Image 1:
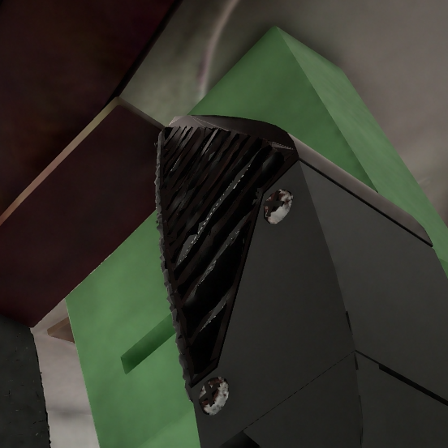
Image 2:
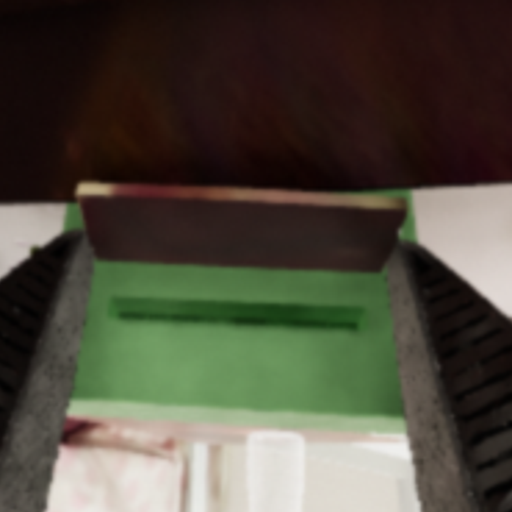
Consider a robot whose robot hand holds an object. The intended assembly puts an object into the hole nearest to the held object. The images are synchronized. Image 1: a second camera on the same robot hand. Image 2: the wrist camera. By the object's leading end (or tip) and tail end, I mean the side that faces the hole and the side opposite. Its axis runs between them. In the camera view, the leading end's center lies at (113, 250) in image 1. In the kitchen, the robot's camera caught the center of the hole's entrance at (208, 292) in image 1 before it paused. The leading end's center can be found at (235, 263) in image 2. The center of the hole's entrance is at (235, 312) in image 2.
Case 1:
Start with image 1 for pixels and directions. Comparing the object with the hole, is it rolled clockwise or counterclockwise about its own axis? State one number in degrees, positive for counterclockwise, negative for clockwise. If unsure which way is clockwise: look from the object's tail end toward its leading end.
-0.5
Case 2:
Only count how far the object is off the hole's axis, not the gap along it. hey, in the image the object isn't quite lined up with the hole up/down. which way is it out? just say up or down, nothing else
up
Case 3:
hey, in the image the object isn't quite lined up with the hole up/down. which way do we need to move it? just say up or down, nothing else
down
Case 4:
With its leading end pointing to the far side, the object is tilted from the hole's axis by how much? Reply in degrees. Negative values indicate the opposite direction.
-7.4
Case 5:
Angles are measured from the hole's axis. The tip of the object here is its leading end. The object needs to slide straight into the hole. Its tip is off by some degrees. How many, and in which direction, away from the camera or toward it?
7.4 degrees, toward the camera.
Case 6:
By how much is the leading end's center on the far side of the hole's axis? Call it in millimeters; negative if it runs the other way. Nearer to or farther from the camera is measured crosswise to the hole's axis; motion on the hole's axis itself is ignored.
2
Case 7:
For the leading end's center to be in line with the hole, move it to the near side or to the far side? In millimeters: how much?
Near side, 2 mm
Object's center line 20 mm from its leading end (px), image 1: (36, 208)
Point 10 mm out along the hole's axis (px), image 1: (177, 281)
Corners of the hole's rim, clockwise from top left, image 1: (120, 356), (304, 197), (313, 215), (125, 375)
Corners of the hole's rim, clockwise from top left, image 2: (109, 296), (367, 307), (368, 330), (107, 318)
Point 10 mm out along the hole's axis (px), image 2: (235, 300)
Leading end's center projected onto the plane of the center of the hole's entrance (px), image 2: (235, 303)
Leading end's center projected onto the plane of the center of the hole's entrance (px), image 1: (205, 284)
